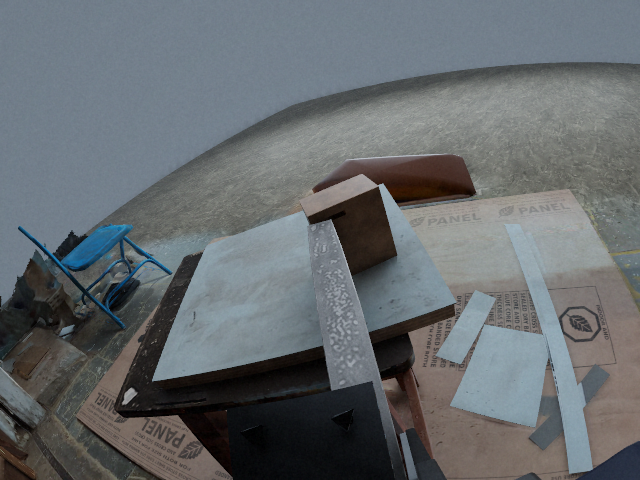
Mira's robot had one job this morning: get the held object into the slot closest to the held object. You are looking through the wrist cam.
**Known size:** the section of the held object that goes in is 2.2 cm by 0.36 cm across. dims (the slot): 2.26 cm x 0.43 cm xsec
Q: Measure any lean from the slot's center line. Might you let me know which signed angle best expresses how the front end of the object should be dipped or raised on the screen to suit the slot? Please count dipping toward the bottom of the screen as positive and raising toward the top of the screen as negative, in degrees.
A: +18°
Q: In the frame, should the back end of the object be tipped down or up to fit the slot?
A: up
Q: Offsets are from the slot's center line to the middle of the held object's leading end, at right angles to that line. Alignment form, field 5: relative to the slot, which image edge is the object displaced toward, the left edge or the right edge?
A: Left edge
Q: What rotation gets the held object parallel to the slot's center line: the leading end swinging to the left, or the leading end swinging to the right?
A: left
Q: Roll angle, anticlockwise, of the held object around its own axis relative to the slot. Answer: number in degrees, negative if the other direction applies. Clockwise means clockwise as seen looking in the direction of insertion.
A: -4
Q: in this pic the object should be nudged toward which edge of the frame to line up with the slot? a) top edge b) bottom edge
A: a
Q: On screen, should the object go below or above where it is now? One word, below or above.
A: above
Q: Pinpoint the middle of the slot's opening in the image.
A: (332, 217)
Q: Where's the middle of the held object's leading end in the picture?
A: (319, 223)
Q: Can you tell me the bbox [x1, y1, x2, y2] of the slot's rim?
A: [318, 209, 346, 225]
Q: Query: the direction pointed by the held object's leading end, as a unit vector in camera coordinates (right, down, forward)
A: [-0.16, -0.69, 0.70]
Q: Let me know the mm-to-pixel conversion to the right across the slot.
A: 1.2
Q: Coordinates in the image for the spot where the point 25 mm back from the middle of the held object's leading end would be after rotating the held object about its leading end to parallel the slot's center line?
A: (327, 237)
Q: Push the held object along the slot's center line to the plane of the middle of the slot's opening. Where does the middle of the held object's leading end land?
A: (318, 222)
